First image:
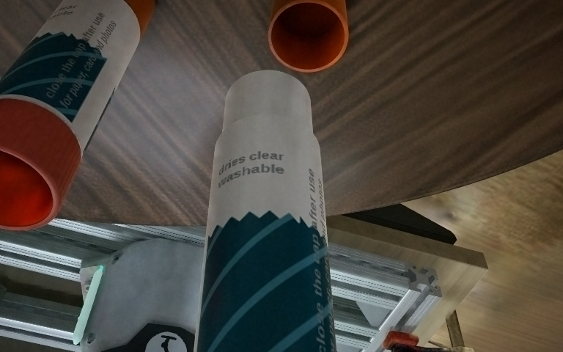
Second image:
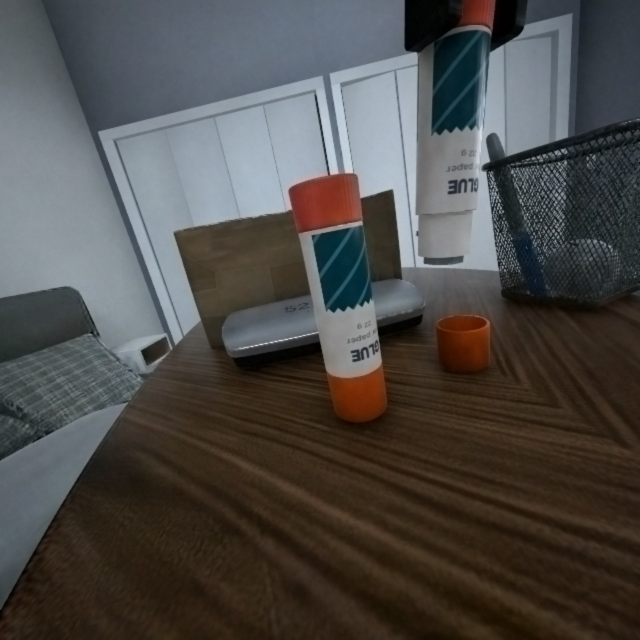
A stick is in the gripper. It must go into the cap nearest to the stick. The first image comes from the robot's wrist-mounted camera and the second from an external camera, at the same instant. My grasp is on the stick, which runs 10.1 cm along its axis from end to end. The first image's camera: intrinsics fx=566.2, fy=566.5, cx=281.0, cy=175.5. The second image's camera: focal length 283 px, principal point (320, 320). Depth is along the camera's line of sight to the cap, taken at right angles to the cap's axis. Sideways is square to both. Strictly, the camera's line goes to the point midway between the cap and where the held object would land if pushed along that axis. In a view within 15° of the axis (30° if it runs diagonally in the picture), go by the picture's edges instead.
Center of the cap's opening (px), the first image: (307, 37)
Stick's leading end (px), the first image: (268, 96)
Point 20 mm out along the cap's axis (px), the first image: (306, 69)
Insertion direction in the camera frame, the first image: [0.05, -0.66, 0.75]
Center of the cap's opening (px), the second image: (461, 323)
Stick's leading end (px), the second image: (442, 261)
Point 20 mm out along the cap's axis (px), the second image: (459, 287)
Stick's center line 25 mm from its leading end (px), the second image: (445, 208)
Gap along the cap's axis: 3.56 cm
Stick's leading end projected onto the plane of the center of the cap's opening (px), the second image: (446, 328)
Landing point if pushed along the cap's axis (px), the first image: (275, 35)
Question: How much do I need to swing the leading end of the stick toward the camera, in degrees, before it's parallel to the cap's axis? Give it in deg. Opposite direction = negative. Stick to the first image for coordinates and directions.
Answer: -4
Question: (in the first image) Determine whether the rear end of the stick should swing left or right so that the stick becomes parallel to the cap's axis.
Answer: Left
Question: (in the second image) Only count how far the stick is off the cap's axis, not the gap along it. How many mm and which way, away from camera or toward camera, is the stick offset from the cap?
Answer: 7.3 mm toward the camera.
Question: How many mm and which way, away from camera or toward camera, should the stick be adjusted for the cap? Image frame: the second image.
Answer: 7.3 mm away from the camera.
